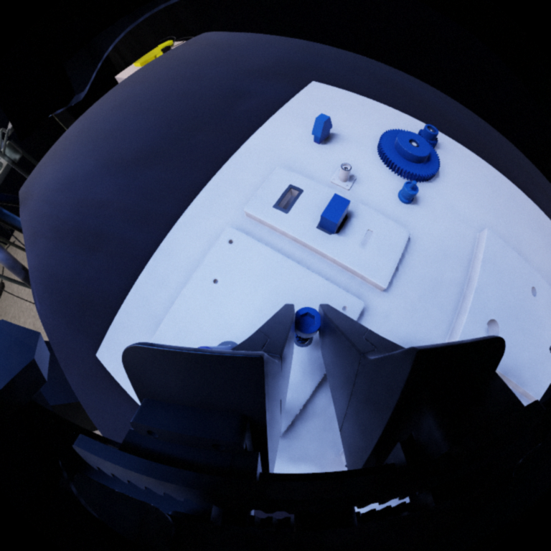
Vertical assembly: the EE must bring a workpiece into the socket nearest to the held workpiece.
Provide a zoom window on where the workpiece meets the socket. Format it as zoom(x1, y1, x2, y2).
zoom(260, 280, 360, 380)
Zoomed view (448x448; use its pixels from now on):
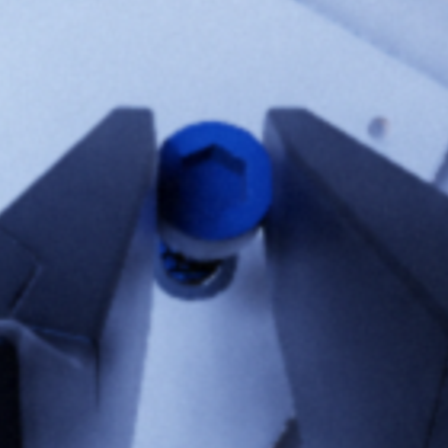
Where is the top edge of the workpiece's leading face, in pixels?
(190, 219)
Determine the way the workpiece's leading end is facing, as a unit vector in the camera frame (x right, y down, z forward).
[0.03, 0.48, 0.88]
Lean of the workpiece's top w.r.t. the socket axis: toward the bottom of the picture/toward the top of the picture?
Up
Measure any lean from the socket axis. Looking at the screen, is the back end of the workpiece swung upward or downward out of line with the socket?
upward
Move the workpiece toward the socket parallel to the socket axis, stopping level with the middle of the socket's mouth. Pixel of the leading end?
(190, 254)
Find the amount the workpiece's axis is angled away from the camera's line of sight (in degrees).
15°
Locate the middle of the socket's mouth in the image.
(191, 254)
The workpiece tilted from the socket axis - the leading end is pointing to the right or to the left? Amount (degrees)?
Left, 4°
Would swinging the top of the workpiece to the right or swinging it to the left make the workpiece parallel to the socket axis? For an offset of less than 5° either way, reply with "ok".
ok
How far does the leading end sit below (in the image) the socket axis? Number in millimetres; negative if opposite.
-0.1
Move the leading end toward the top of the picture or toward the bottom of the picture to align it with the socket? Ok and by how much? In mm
Down, 0.1 mm
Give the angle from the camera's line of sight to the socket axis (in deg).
1°
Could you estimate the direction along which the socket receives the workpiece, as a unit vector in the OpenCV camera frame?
[0.10, 0.27, 0.96]
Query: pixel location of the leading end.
(192, 251)
